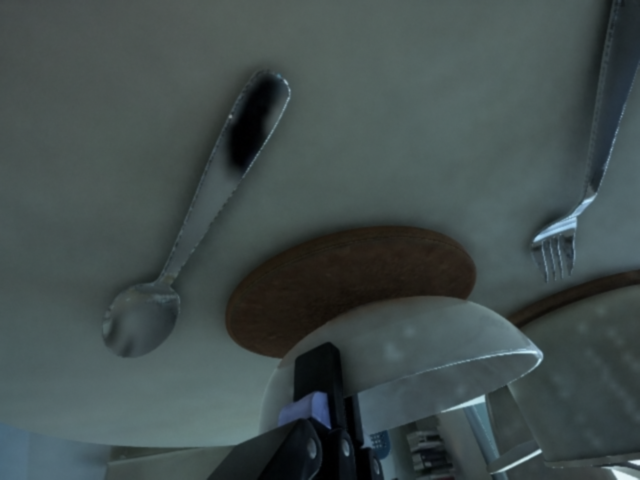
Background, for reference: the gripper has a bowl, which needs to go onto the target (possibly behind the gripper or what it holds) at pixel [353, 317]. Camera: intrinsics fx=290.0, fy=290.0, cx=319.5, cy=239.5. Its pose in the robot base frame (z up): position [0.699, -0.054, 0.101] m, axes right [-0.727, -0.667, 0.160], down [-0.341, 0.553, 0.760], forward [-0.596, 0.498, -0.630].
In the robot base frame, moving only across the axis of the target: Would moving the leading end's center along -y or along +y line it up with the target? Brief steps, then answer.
Move right ≈ -9.9 mm, along [-0.58, -0.82, 0.00]
Move farther from the camera ≈ -8.8 mm, along [-0.82, 0.58, 0.00]
y: -9.9 × -0.82 + -8.8 × 0.58 = 3.0 mm
So: +y
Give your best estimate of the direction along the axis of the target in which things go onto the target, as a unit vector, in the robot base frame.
[0.00, 0.00, -1.00]
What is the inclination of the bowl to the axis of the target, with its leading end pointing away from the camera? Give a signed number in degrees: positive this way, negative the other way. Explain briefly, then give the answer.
If it were straight, the bowl would be seen about 70° from end-on
It's seen about 69° from end-on
Its back end leans 70 - 69 = 1° closer to the camera, so its leading end points farther from the camera
So: 1
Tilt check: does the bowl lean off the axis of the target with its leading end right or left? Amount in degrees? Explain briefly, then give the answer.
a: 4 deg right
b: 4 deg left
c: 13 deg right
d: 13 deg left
Leading end at [369, 329]
50 mm back along its center line: [395, 400]
If it were straight, that would be at [390, 401]
The difference has a component of 5.0 px right
At about 1.53 px/mm, that's 5.0 / 1.53 = 3.3 mm
Its back end leans asin(3.3 / 50) = 4° that way, so its leading end points left
So: b
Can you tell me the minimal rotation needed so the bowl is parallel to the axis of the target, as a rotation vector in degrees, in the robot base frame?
[-3, 2, 0]
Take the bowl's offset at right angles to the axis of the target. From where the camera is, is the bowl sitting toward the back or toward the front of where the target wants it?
back
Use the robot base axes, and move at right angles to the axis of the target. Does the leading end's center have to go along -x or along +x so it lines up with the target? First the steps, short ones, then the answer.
Move right ≈ -9.9 mm, along [-0.58, -0.82, 0.00]
Move farther from the camera ≈ -8.8 mm, along [-0.82, 0.58, 0.00]
x: -9.9 × -0.58 + -8.8 × -0.82 = 13.0 mm
So: +x
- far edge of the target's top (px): [364, 353]
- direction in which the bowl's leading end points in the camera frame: [-0.22, -0.74, 0.64]
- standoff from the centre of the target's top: 8.6 mm
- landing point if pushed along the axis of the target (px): [366, 318]
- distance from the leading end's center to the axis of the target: 13.2 mm
